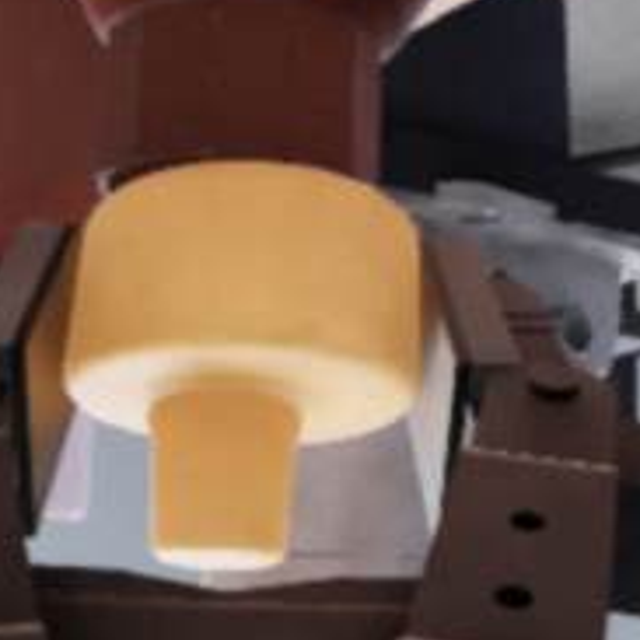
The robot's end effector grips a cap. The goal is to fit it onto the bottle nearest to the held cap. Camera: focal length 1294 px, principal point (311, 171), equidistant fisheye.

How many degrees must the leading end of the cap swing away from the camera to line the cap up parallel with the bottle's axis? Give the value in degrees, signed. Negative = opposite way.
-12
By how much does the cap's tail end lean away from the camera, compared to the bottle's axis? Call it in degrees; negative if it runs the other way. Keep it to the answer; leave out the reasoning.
-12
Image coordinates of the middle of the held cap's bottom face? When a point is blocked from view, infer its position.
(252, 233)
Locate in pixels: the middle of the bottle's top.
(235, 192)
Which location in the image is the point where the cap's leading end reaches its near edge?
(256, 156)
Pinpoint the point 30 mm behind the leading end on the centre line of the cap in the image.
(244, 476)
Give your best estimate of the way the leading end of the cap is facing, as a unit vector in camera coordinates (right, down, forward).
[0.01, -0.89, 0.46]
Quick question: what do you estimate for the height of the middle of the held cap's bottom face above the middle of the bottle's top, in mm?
5.7 mm
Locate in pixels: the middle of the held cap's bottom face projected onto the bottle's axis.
(233, 238)
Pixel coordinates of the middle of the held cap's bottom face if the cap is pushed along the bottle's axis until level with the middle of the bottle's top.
(253, 188)
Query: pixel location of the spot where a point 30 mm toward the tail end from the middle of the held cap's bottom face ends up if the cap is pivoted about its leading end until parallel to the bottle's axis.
(242, 484)
